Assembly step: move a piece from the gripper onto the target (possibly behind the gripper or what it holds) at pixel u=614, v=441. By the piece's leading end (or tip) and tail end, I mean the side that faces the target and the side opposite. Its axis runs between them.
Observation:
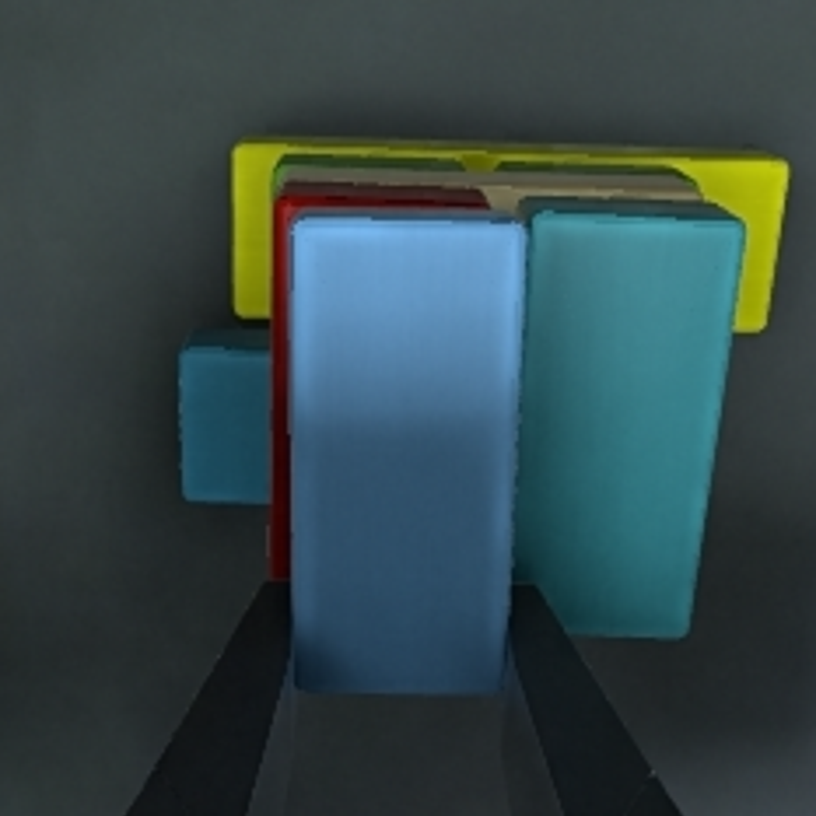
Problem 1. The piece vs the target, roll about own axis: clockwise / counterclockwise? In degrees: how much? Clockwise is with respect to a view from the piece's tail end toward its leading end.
Counterclockwise, 1°
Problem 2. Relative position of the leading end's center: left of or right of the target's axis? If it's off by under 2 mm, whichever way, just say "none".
Left
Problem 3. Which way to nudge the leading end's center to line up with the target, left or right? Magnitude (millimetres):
Right, 25 mm
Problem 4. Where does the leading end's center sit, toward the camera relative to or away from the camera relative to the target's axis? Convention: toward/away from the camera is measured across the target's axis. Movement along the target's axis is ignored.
Toward
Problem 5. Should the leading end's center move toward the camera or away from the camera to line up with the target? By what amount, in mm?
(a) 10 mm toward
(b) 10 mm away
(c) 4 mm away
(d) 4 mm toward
b
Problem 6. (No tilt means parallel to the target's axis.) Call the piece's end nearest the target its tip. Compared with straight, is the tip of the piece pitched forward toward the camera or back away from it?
The tip is pitched back away from the camera.
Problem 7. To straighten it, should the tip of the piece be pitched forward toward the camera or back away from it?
The tip should be pitched forward toward the camera.
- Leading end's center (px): (400, 440)
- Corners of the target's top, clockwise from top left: (527, 210), (753, 217), (691, 644), (493, 637)
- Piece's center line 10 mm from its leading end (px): (402, 460)
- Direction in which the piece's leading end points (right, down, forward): [0.00, -0.33, 0.94]
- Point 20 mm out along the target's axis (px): (644, 496)
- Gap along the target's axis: 3 mm
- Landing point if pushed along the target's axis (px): (400, 433)
